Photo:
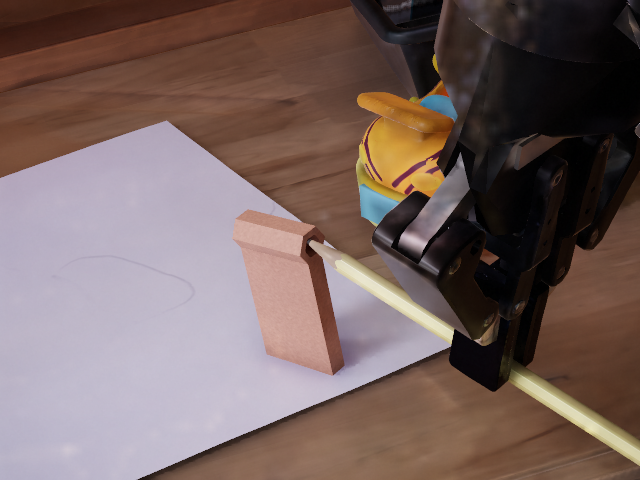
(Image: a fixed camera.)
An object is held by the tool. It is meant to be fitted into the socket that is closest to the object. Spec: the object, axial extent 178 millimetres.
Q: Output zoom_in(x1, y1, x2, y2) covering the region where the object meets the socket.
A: zoom_in(280, 180, 390, 290)
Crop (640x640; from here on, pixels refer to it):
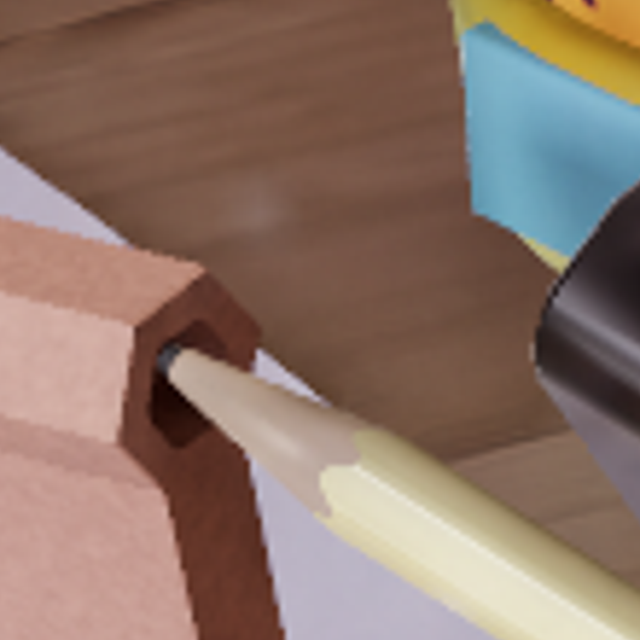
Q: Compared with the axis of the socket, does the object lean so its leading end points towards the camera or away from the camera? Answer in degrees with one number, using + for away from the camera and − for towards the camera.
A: -9.7
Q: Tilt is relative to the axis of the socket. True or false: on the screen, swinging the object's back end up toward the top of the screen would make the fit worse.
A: False
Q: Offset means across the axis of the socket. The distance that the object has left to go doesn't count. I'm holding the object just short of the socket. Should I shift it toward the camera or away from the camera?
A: I should shift it away from the camera.
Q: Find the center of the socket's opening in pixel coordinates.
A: (189, 384)
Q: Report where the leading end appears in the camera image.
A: (162, 353)
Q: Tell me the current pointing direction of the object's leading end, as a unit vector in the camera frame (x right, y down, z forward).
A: [-0.76, -0.48, 0.44]
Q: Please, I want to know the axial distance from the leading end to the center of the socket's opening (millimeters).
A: 1.5 mm
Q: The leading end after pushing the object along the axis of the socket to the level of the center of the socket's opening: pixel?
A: (143, 349)
